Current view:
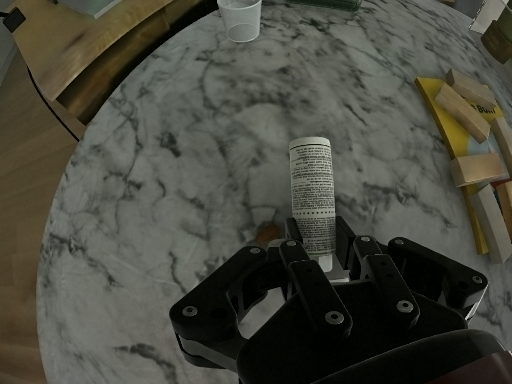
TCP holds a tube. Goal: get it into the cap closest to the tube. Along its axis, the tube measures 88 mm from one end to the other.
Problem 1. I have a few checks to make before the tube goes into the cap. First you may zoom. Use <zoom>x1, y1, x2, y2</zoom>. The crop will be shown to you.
<zoom>230, 160, 410, 340</zoom>
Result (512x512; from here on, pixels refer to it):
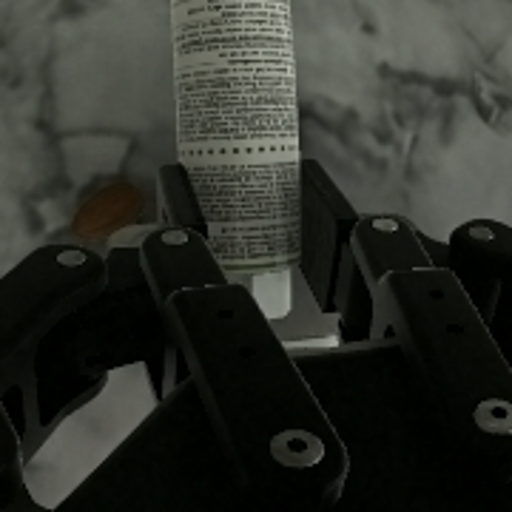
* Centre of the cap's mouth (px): (281, 339)
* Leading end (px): (242, 311)
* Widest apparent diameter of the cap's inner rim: 102 px
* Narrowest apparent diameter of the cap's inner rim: 5 px
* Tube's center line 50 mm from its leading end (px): (236, 103)
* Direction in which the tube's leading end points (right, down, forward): [0.03, 0.99, -0.09]
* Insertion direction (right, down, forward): [0.03, 0.95, -0.32]
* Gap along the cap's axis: 8 mm
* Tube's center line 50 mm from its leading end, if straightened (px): (227, 112)
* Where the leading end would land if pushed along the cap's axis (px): (244, 343)

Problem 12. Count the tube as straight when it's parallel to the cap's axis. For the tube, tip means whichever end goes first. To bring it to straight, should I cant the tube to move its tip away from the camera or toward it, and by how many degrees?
Tip toward the camera, 13°

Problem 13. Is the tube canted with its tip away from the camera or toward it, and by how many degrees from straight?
Tip away from the camera, 13°

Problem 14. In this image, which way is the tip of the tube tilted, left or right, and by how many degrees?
Left, 3 degrees
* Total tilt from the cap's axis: 13 degrees
